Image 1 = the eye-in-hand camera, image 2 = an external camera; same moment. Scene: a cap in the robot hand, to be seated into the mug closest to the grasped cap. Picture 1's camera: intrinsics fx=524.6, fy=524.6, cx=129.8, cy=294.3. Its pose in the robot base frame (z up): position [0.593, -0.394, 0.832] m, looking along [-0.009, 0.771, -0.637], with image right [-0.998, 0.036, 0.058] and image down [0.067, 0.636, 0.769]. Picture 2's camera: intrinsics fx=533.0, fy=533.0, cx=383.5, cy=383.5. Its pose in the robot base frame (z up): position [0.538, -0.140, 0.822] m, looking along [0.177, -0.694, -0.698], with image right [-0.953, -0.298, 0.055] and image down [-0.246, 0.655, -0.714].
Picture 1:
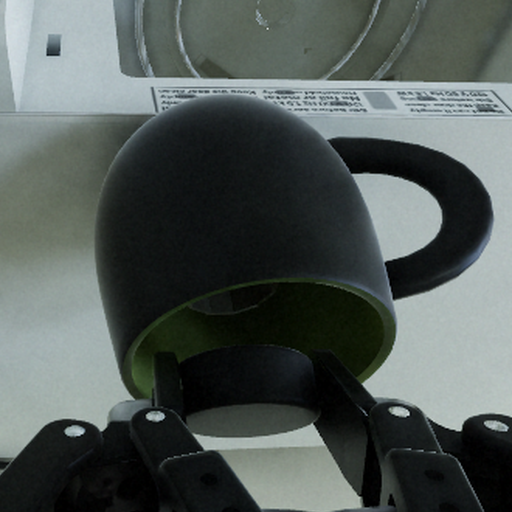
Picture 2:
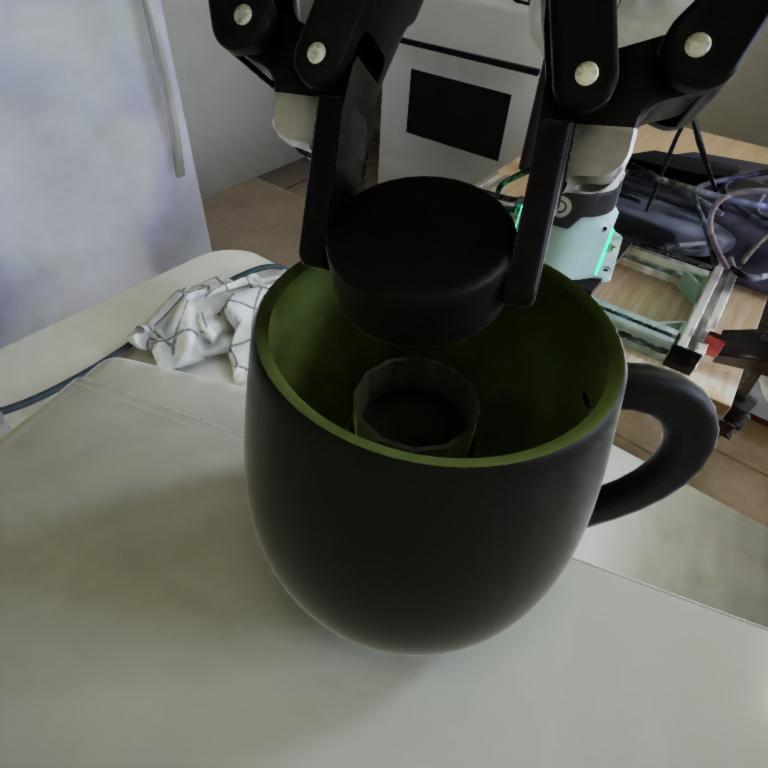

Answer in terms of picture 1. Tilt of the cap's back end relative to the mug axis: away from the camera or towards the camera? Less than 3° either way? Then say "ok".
Away
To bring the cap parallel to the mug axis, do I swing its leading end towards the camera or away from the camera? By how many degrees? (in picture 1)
Away, 10°
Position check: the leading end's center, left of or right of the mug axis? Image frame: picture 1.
Left
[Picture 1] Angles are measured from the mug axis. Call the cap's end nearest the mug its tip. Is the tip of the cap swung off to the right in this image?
Yes.
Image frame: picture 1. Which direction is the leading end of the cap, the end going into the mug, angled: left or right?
right
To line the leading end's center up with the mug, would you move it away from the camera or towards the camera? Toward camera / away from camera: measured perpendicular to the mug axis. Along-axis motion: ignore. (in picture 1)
Away
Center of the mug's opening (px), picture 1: [255, 365]
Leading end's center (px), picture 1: [240, 368]
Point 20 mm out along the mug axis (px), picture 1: [268, 421]
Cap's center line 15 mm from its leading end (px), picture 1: [245, 415]
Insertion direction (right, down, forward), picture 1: [-0.06, -0.77, 0.64]
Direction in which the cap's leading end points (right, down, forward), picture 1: [0.00, -0.88, 0.47]
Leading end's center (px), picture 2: [420, 284]
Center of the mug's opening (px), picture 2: [437, 322]
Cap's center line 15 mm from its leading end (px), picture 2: [420, 235]
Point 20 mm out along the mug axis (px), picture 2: [449, 249]
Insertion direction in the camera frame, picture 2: [-0.06, 0.71, 0.70]
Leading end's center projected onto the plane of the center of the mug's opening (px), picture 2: [418, 300]
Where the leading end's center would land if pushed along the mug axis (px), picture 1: [237, 355]
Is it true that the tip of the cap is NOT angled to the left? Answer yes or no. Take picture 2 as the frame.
yes
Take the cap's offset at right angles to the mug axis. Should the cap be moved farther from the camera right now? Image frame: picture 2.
No
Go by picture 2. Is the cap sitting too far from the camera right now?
Yes
